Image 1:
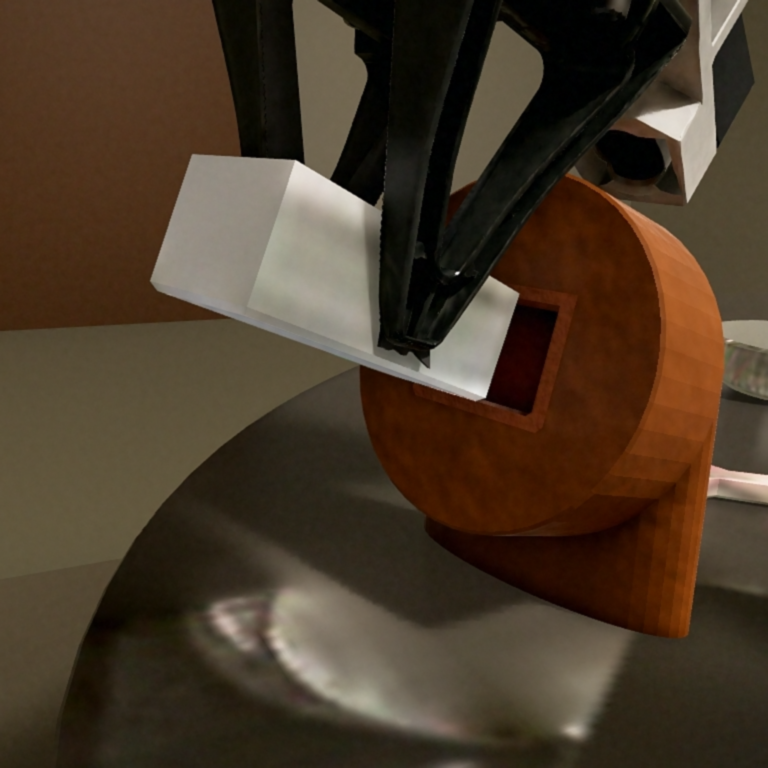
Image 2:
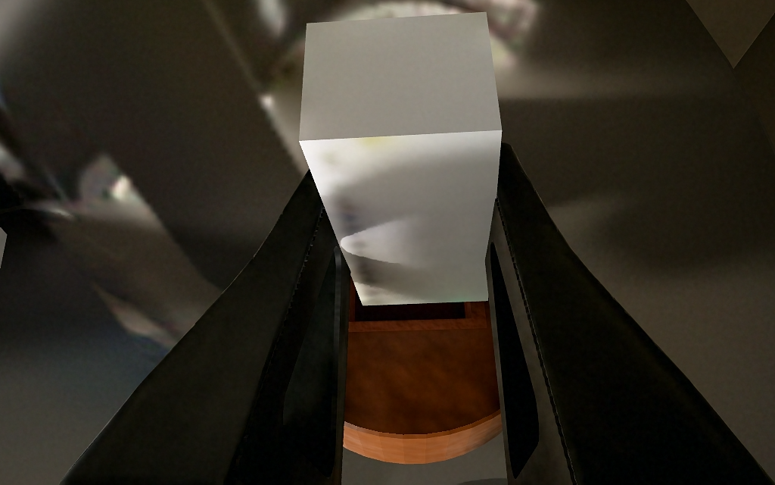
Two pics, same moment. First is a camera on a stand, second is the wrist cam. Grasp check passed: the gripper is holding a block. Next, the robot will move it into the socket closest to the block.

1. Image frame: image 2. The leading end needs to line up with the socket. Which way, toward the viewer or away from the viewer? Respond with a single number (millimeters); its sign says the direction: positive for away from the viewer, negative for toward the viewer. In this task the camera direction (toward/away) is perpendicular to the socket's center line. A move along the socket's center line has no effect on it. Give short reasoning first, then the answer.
Image 2: leading end at (422, 258), socket at (408, 277)
Image 1: leading end at (446, 335), socket at (488, 348)
Let g be the gap along the axis, d the offset away from image 2's camera, and s the offset to the right in image 2
s ≈ 3.6 mm
In image 2 it looks 4.8 mm out along the axis: 0.48 g + 0.88 d - 0.02 s = 4.8
In image 1 it looks 9.4 mm out along the axis: 0.61 g + 0.01 d + 0.79 s = 9.4
Solving: g = 10.8 mm, d = -0.3 mm
Answer: 0.3

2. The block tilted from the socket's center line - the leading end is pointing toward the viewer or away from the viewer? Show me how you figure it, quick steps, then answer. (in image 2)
If it were straight, the block would be seen about 30° from end-on
It's seen about 25° from end-on
Its tail end leans 30 - 25 = 5° toward the viewer, so its leading end points away from the viewer
Answer: Away

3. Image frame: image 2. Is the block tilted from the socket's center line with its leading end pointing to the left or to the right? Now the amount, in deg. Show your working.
Leading end at (422, 258)
50 mm back along its center line: (420, 136)
If it were straight, that would be at (425, 115)
The difference has a component of 4.8 px to the left
At about 5.7 px/mm, that's 4.8 / 5.7 = 0.8 mm
Its tail end leans asin(0.8 / 50) = 1° that way, so its leading end points to the right
Answer: 1° right

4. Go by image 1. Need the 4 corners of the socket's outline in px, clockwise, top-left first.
(450, 285), (560, 305), (530, 417), (424, 385)

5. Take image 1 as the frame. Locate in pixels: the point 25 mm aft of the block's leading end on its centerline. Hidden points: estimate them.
(372, 302)

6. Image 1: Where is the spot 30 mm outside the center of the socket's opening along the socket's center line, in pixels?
(399, 323)

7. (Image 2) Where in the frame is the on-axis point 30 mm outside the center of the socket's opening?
(407, 213)

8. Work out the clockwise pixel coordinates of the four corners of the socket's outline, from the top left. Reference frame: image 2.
(351, 240), (463, 237), (471, 318), (349, 321)

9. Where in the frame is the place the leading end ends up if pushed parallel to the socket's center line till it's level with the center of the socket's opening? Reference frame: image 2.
(422, 278)

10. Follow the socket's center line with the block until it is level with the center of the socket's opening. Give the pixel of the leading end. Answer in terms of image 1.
(476, 343)
